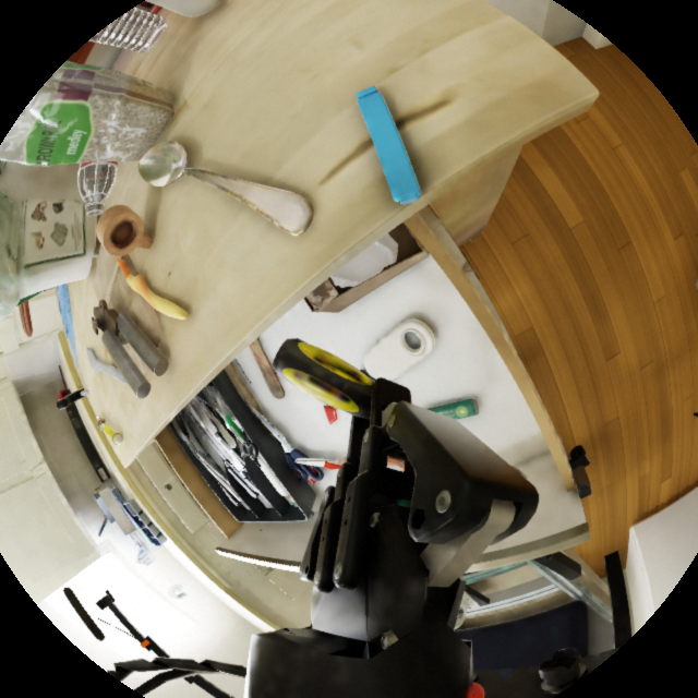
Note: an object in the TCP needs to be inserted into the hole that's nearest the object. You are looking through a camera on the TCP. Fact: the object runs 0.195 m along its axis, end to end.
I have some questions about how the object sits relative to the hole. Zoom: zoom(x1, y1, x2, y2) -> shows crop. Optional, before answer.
zoom(0, 70, 390, 460)
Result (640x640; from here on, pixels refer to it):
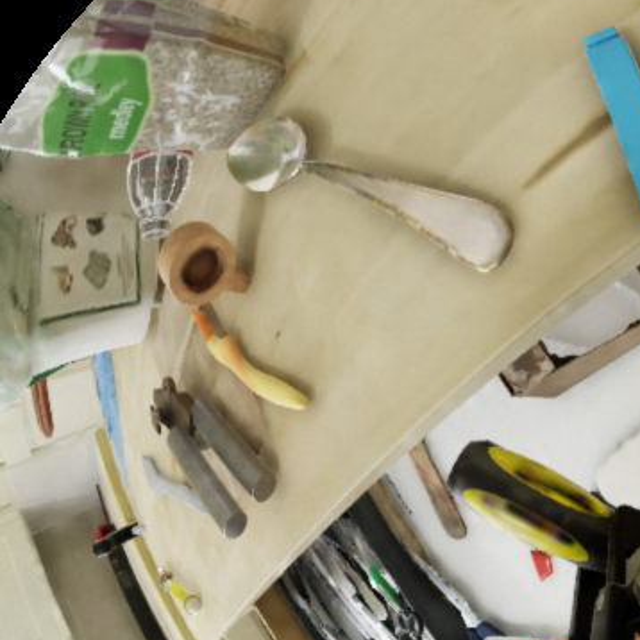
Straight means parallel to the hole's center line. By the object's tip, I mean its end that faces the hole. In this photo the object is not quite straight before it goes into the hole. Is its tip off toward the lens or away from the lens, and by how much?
Toward the lens, 9°
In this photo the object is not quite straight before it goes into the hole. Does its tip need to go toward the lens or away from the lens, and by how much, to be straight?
Away from the lens, 9°
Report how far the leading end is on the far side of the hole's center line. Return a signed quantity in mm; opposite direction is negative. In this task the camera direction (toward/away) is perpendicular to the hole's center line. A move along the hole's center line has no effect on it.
16
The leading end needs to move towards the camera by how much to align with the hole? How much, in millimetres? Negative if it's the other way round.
16
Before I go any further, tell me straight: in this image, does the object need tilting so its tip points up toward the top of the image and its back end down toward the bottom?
Yes
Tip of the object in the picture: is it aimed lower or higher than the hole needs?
lower
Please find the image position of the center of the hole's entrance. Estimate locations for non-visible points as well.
x=203, y=270
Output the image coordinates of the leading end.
x=457, y=462
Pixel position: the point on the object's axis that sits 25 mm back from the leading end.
x=519, y=496
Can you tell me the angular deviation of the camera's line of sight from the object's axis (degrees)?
79
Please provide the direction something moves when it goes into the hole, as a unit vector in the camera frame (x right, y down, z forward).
[-0.79, -0.59, 0.17]
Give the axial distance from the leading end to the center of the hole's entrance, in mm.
180
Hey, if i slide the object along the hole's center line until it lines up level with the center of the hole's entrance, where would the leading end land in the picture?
x=237, y=266
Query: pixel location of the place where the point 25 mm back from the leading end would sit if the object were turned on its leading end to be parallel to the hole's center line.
x=511, y=506
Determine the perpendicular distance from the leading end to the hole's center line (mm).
22
